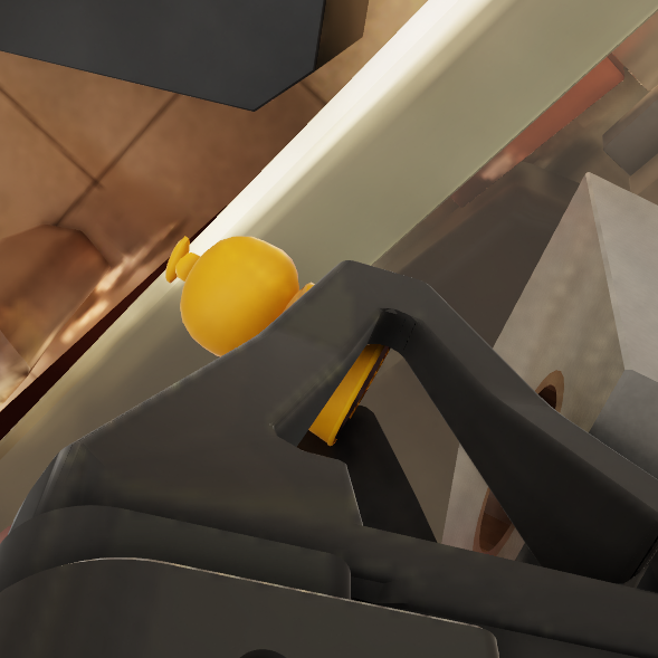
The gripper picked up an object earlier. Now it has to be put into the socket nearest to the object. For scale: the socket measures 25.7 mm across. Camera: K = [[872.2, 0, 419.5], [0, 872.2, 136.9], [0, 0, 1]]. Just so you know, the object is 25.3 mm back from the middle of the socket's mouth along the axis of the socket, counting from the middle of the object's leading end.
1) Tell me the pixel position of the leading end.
(371, 375)

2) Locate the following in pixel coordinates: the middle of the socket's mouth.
(517, 465)

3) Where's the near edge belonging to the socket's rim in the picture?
(535, 475)

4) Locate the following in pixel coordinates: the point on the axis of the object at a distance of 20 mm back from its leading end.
(258, 308)

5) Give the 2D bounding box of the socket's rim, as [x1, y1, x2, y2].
[479, 385, 556, 552]

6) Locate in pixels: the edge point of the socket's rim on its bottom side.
(481, 551)

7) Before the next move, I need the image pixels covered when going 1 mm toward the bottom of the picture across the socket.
7.0

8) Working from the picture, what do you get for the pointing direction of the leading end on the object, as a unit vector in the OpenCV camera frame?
[0.87, 0.48, -0.13]

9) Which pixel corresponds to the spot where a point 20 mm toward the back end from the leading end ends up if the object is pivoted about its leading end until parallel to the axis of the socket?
(252, 315)

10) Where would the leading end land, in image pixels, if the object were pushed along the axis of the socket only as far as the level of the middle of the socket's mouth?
(525, 453)

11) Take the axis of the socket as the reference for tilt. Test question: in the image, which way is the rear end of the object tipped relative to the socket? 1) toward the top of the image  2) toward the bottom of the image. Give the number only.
1

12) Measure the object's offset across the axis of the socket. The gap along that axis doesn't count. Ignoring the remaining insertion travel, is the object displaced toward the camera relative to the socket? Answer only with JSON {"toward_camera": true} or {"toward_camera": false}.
{"toward_camera": true}

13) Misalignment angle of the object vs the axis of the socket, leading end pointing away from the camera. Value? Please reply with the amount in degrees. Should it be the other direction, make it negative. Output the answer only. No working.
-4
